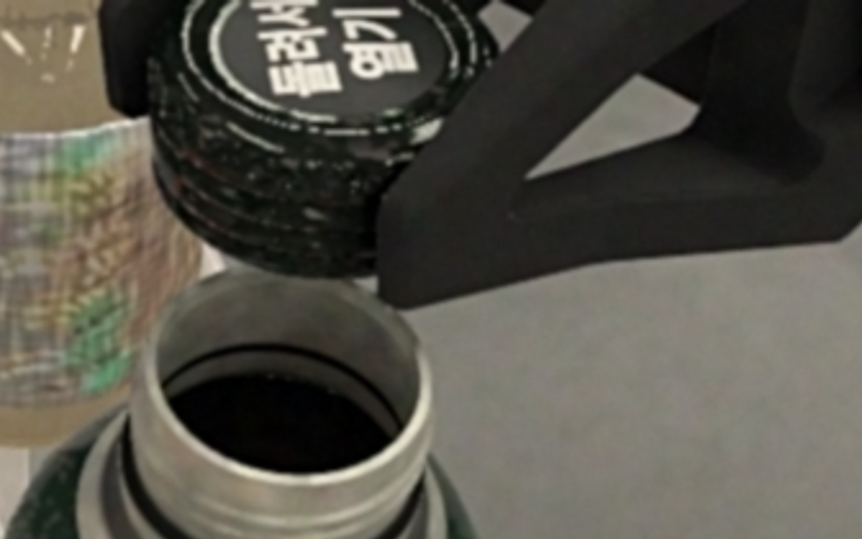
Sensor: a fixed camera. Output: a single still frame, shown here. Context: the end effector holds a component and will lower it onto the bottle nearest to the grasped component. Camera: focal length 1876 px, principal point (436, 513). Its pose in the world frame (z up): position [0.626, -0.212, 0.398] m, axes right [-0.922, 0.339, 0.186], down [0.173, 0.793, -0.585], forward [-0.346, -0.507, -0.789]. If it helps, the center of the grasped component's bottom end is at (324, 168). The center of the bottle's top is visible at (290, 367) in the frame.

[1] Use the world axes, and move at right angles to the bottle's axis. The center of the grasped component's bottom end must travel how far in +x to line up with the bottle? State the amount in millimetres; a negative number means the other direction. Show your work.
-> Move right ≈ 0.4 mm, along [-0.90, 0.43, 0.00]
Move away from the camera ≈ -18.9 mm, along [-0.43, -0.90, 0.00]
x: 0.4 × -0.9 + -18.9 × -0.43 = 7.8 mm
So: 7.8
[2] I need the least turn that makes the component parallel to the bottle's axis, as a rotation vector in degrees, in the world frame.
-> [-7, -3, 0]
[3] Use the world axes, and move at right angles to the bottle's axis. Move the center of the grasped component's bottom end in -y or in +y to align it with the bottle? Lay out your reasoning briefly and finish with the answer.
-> Move right ≈ 0.4 mm, along [-0.90, 0.43, 0.00]
Move away from the camera ≈ -18.9 mm, along [-0.43, -0.90, 0.00]
y: 0.4 × 0.43 + -18.9 × -0.9 = 17.2 mm
So: +y
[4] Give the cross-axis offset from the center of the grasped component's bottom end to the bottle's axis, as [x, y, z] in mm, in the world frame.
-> [7.8, 17.2, 0.0]
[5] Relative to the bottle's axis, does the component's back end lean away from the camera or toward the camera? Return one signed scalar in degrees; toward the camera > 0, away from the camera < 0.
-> -4
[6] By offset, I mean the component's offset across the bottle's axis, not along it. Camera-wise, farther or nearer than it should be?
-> Farther
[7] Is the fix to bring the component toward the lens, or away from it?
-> Toward the lens, 18.9 mm.
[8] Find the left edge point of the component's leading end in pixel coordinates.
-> (153, 147)
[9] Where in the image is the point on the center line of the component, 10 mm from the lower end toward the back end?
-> (329, 93)
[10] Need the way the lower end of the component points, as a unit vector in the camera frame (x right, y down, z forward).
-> [-0.09, 0.66, 0.74]
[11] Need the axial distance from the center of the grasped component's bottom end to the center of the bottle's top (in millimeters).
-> 12.2
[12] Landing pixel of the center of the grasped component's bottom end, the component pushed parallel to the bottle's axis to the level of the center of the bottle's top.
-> (309, 245)
